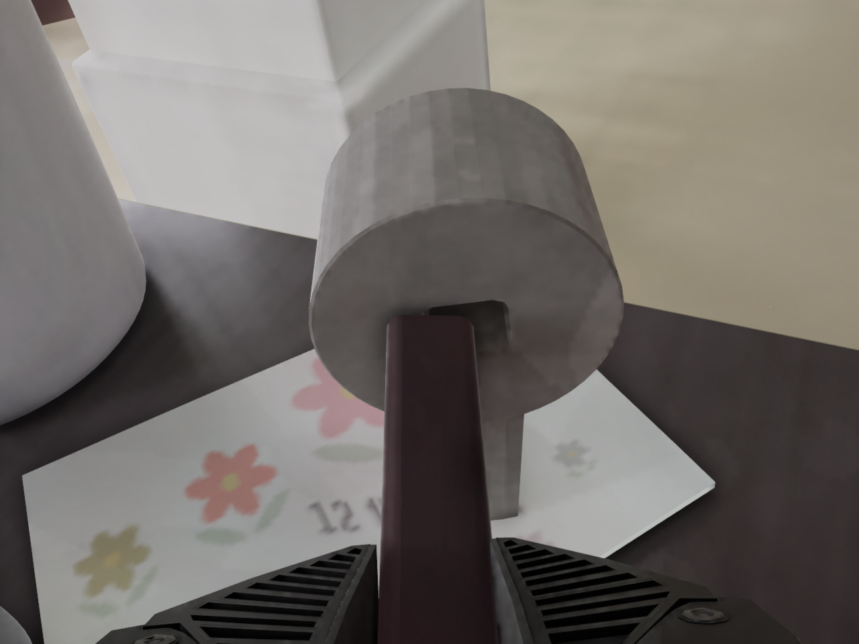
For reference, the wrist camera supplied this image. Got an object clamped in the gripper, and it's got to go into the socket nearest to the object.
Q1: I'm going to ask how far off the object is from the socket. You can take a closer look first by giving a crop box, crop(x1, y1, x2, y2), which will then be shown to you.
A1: crop(300, 294, 650, 644)
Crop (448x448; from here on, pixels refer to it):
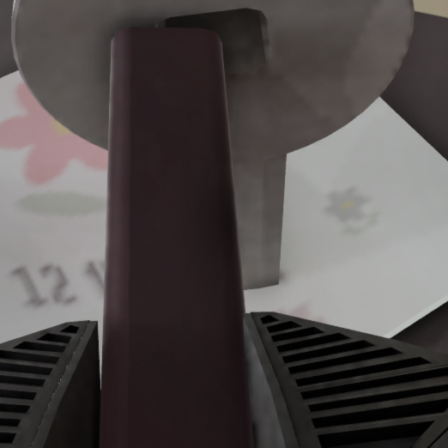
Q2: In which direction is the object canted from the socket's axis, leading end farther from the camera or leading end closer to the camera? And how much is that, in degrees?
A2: Farther, 1°
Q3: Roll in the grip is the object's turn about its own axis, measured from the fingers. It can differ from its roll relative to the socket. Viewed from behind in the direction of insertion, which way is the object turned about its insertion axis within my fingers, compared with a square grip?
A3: Clockwise
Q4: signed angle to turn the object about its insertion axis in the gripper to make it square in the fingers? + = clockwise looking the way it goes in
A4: -5°
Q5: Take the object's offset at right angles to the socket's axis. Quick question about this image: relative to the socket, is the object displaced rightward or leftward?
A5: It's displaced leftward.
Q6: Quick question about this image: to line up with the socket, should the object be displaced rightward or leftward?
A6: It should be displaced rightward.
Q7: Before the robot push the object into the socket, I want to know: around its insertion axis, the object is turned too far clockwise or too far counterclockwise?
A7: Too far clockwise
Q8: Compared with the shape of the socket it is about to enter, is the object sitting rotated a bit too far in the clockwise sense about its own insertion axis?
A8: Yes
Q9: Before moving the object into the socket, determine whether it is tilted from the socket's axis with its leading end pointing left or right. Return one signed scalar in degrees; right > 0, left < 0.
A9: 1
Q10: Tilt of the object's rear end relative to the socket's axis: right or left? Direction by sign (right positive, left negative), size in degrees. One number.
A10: -1
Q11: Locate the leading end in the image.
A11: (165, 58)
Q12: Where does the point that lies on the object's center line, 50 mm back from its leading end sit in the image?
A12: (172, 288)
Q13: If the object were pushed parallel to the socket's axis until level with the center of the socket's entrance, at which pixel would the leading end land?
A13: (165, 48)
